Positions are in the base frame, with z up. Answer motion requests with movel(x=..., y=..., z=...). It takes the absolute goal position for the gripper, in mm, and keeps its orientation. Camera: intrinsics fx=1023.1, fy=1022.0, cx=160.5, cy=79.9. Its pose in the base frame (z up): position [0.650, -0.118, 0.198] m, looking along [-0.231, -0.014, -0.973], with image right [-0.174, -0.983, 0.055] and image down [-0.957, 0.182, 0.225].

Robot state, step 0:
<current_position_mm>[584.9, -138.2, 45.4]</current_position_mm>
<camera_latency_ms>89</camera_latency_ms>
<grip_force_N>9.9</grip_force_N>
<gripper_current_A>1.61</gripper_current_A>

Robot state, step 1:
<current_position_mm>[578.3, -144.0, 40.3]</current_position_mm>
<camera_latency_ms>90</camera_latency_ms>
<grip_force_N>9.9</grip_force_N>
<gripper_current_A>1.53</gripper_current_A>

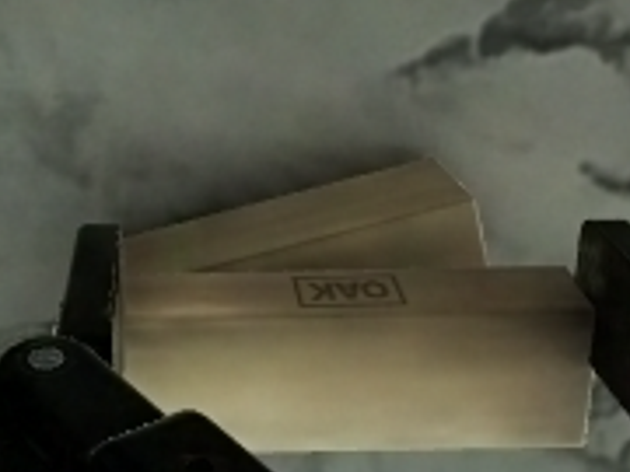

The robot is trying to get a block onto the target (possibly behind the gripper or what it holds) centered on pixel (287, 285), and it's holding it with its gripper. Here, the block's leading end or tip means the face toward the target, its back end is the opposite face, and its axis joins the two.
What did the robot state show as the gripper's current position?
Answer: [578.3, -144.0, 40.3]
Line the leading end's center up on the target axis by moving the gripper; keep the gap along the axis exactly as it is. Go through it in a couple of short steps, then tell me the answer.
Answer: Now at [578.3, -144.0, 40.3]
Move by [3.3, 5.5, 0.0]
x: 578.3 + 3.3 = 581.6
y: -144.0 + 5.5 = -138.5
z: 40.3 + 0.0 = 40.3
So: movel(x=581.6, y=-138.5, z=40.3)
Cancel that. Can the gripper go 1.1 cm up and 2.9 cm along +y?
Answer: movel(x=578.3, y=-115.0, z=51.3)
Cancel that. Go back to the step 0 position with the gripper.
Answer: movel(x=584.9, y=-138.2, z=45.4)
